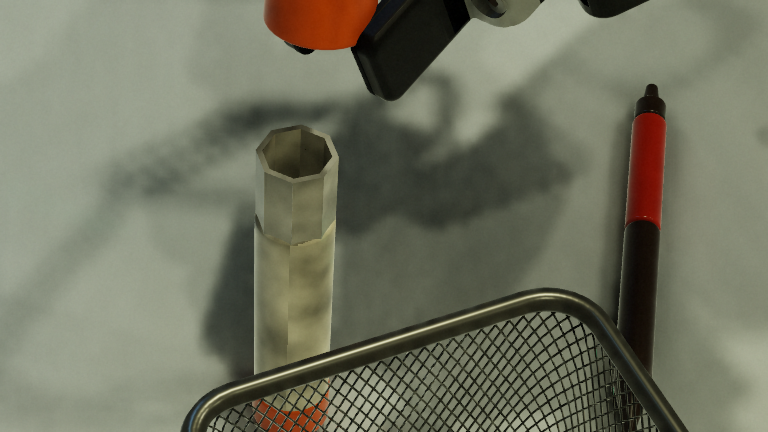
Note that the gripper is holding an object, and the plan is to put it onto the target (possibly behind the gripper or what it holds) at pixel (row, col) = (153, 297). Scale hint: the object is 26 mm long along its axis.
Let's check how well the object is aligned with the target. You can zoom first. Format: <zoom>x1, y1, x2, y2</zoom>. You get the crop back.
<zoom>180, 0, 450, 270</zoom>
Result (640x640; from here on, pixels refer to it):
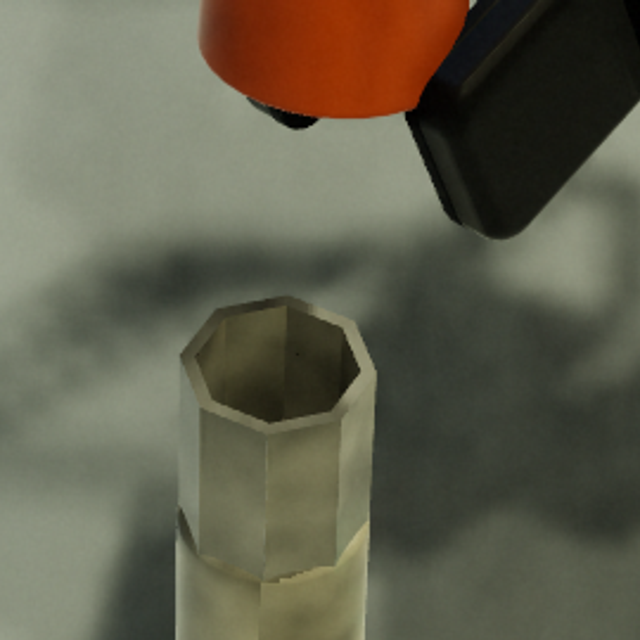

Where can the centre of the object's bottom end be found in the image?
x=328, y=54

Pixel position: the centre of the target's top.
x=277, y=362

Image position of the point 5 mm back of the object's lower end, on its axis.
x=333, y=7

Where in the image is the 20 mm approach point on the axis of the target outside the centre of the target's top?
x=281, y=215

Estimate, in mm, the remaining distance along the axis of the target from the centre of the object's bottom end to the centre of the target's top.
42.3 mm

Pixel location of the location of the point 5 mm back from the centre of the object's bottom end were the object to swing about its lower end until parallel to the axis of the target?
x=330, y=13

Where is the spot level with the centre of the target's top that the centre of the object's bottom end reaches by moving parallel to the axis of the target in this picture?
x=316, y=377

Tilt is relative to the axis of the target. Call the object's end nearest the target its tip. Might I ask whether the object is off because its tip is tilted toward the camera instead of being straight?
Yes

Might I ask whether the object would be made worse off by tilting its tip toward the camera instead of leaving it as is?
Yes

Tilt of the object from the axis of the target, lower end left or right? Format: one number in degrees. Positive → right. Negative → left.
-3

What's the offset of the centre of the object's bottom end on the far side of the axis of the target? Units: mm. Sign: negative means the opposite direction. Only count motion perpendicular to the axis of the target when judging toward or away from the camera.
-1.8

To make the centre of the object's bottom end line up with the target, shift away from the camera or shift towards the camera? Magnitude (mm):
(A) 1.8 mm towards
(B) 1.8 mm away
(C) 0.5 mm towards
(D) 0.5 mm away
B
